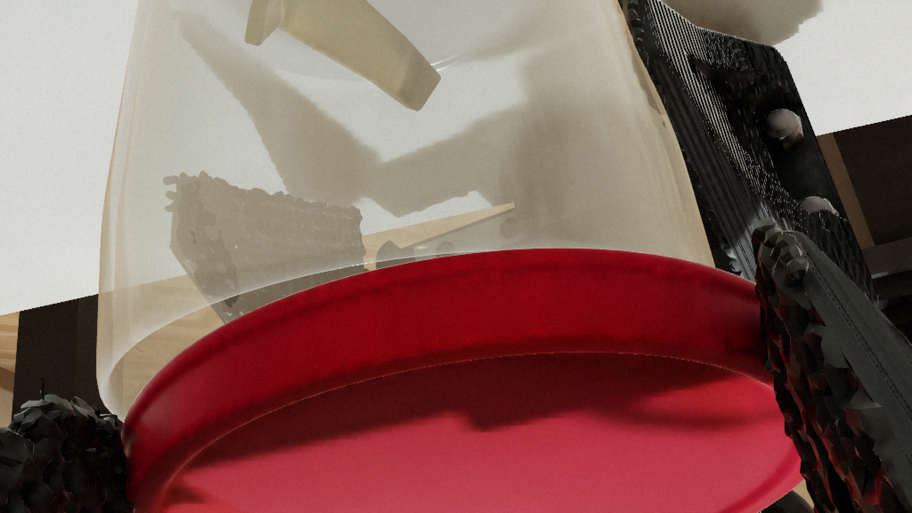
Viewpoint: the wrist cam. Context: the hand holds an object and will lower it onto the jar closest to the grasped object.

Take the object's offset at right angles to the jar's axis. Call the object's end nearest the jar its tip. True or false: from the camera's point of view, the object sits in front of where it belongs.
False
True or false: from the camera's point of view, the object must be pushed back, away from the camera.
False
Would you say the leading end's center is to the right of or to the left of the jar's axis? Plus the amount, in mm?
Right, 7 mm
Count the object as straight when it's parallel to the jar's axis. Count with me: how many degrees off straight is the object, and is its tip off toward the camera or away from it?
10.1 degrees, away from the camera.
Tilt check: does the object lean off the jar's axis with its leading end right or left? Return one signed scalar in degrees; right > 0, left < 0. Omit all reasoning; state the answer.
0.9
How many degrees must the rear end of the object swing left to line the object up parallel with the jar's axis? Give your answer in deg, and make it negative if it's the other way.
-0.9
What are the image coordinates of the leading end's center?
[476, 442]
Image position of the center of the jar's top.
[422, 381]
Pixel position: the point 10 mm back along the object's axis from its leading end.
[485, 508]
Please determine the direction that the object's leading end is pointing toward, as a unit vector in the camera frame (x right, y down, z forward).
[-0.12, -0.81, 0.57]
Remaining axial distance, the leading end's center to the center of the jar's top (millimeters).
10 mm
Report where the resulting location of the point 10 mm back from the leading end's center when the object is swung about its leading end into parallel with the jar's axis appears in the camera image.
[487, 511]
